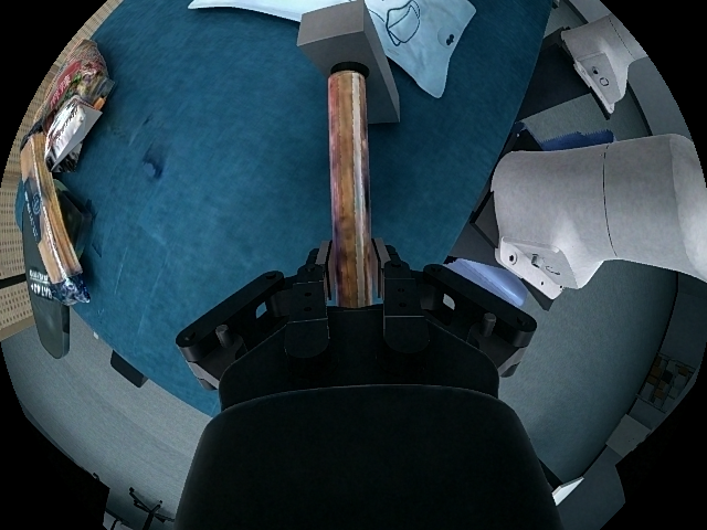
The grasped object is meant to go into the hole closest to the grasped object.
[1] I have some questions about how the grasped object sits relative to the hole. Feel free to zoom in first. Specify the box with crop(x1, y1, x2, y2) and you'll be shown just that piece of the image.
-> crop(260, 0, 440, 180)
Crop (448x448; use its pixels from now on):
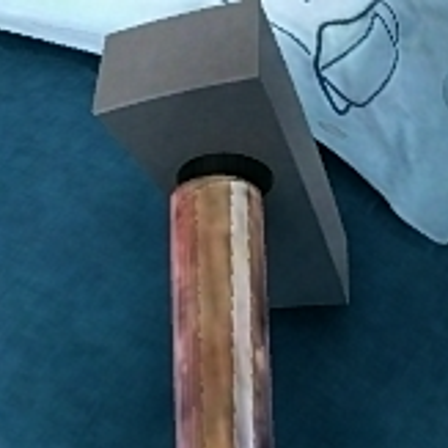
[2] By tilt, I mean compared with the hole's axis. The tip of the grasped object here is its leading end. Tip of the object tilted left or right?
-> Left
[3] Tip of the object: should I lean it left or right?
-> Right.
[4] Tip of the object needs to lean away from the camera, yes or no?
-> Yes
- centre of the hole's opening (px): [225, 180]
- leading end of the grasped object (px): [215, 193]
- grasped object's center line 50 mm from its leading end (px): [221, 362]
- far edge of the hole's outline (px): [224, 204]
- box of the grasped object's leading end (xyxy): [171, 172, 260, 213]
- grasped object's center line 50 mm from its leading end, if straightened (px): [210, 358]
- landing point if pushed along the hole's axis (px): [216, 180]
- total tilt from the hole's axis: 5°
